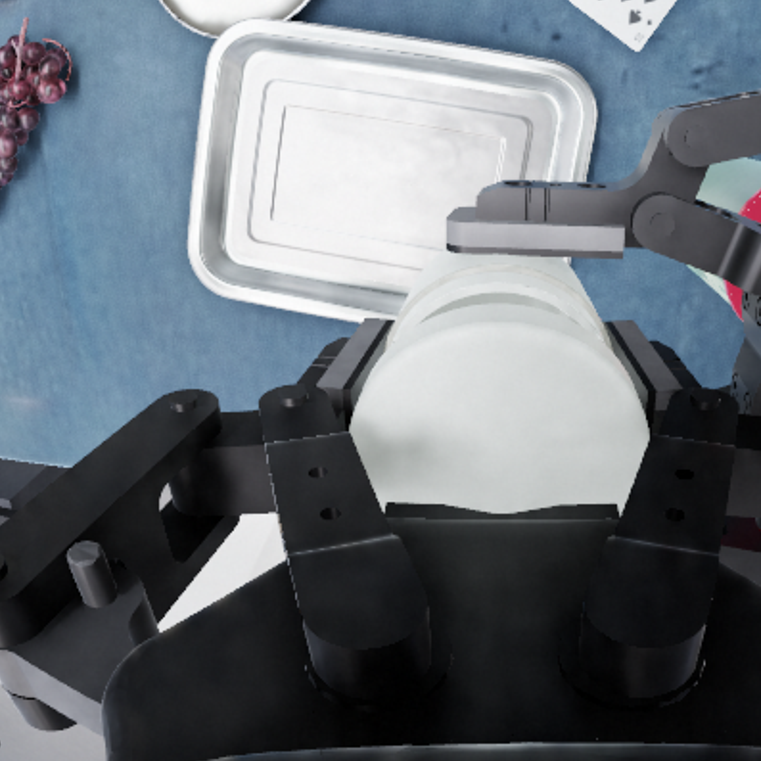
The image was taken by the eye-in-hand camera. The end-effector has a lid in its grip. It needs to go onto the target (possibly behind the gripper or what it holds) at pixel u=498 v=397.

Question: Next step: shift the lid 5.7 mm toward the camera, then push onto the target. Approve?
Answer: Not yet. Tilt the lid's rear end 3° toward the camera, pivoting on its leading end. Then make that move, and slide it straight on.
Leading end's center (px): [499, 437]
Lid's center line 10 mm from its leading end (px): [499, 465]
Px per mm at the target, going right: 5.3
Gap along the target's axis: 5.4 mm
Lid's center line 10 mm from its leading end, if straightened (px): [499, 463]
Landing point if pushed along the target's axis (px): [498, 424]
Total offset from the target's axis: 5.7 mm
